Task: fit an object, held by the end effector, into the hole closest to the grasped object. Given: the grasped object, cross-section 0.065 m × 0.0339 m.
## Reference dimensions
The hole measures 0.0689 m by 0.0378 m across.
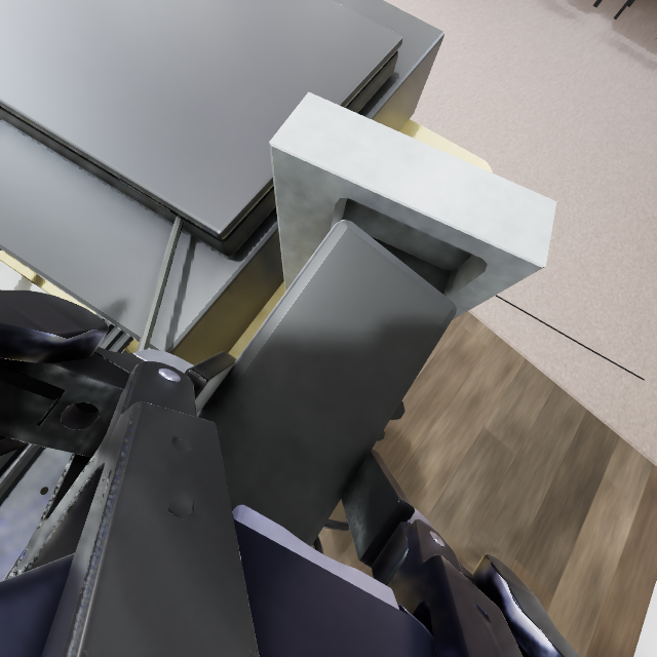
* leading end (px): (390,269)
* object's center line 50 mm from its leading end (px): (331,357)
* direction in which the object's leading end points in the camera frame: [0.56, -0.82, 0.11]
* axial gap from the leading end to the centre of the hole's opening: 7 mm
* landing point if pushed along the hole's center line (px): (395,259)

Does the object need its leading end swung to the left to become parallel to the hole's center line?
yes

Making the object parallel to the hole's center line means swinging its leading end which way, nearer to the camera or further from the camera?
further

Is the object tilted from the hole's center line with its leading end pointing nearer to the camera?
yes

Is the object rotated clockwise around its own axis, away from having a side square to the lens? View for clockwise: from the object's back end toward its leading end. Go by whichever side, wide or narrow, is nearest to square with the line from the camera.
yes

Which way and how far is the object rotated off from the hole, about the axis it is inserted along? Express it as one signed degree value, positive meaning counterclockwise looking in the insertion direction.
-11°

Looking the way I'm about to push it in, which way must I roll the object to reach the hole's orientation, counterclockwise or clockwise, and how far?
Counterclockwise, 11°.

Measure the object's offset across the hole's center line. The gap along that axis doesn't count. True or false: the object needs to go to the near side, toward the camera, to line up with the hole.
True

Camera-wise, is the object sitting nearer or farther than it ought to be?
farther
